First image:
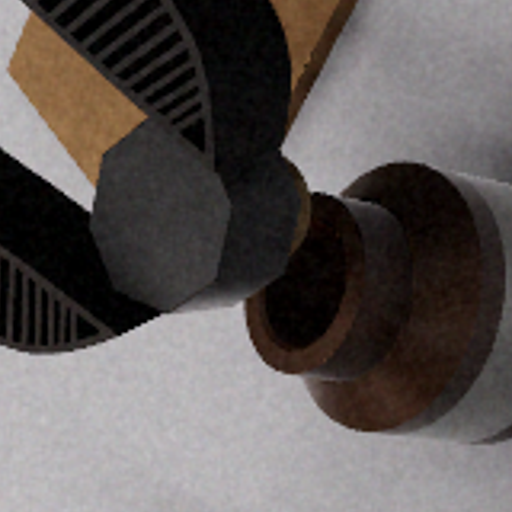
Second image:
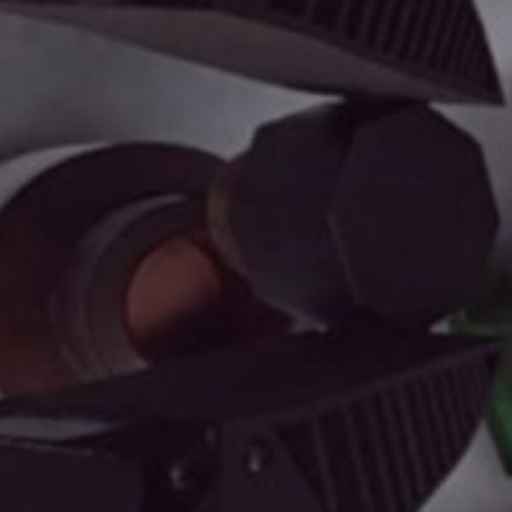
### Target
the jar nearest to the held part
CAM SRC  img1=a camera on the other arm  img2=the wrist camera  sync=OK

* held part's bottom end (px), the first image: (267, 208)
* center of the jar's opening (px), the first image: (300, 283)
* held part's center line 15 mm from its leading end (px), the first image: (212, 212)
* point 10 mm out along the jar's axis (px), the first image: (258, 276)
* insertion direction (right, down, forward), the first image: [0.86, 0.06, 0.51]
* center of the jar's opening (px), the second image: (213, 306)
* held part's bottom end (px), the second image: (265, 213)
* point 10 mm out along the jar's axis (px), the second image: (242, 309)
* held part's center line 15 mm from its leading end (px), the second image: (344, 215)
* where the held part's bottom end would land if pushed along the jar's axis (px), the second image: (213, 213)
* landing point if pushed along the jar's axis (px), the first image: (341, 223)
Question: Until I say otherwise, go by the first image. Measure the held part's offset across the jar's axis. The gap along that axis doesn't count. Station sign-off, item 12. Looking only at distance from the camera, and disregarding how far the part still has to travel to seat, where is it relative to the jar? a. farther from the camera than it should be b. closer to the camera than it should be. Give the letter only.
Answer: b
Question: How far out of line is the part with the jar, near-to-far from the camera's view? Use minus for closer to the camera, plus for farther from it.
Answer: -7.8 mm
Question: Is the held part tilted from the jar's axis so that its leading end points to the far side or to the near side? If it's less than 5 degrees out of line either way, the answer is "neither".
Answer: far side
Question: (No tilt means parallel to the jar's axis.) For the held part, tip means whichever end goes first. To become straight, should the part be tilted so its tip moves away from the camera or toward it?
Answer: It should be tilted so its tip moves toward the camera.
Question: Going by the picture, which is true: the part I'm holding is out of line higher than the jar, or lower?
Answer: higher
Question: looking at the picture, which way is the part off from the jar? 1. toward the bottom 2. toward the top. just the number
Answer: 2
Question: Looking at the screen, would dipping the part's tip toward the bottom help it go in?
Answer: Yes
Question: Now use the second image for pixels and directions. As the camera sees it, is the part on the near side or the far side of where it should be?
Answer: the near side
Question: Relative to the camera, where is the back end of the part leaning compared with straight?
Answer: Away from the camera
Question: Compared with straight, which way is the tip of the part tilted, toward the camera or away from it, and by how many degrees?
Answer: Toward the camera, 17°
